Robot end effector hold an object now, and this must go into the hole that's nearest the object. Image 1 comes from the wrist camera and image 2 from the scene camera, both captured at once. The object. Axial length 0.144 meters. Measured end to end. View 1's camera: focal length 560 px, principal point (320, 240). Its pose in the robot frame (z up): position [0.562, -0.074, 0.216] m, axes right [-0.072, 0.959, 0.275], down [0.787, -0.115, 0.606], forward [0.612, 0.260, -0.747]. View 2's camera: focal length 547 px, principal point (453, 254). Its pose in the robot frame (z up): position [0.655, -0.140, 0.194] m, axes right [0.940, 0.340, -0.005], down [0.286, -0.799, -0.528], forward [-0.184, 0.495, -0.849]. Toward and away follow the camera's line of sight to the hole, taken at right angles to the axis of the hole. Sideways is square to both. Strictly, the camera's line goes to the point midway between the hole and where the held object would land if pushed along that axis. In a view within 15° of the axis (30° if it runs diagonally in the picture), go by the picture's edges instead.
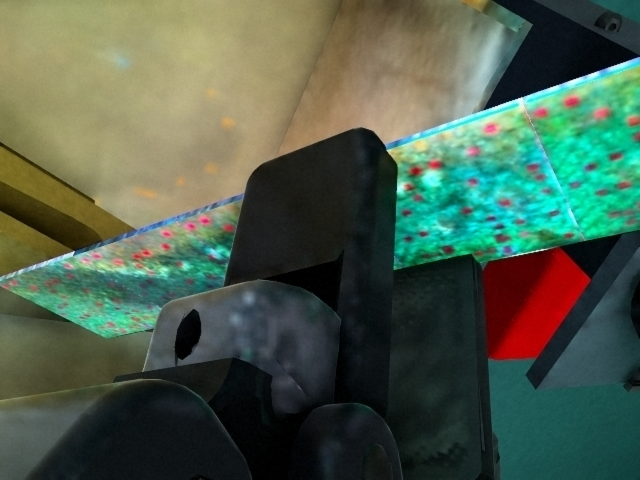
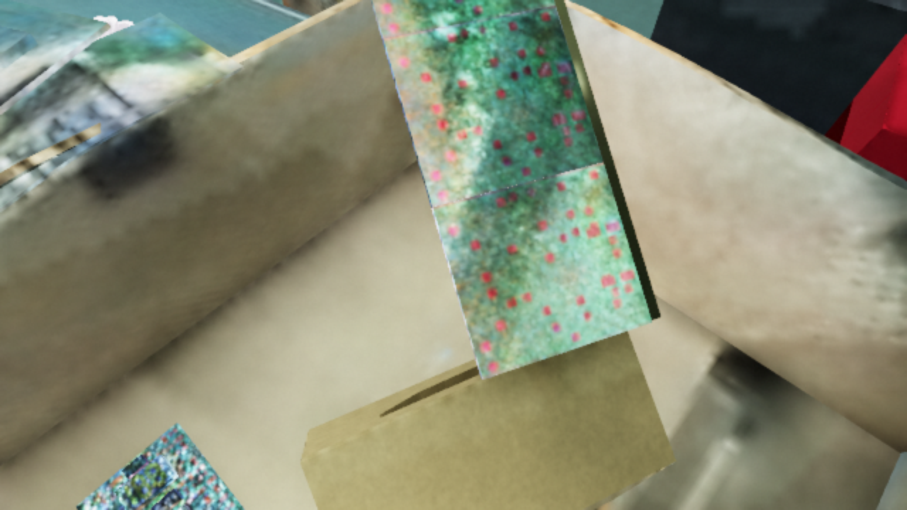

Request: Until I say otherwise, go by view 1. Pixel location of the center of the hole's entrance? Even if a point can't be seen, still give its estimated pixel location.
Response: (33, 211)
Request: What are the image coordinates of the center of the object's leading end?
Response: (62, 308)
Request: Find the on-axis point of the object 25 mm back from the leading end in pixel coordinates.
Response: (131, 290)
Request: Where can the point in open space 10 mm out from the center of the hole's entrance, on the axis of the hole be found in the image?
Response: (53, 200)
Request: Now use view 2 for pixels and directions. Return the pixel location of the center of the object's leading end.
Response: (574, 346)
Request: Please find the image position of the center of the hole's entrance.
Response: (468, 374)
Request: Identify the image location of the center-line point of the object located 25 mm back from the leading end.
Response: (531, 203)
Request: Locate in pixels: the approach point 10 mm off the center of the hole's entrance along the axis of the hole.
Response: (450, 326)
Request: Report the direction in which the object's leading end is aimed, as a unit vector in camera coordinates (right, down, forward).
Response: [0.28, 0.96, -0.04]
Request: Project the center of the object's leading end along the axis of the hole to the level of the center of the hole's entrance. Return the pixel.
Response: (577, 355)
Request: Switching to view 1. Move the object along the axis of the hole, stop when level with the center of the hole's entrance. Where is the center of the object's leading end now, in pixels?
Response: (59, 309)
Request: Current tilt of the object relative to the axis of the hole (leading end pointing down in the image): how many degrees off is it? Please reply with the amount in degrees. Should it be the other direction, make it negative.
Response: -3
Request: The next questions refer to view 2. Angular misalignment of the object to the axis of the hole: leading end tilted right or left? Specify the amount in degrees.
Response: 4 degrees left
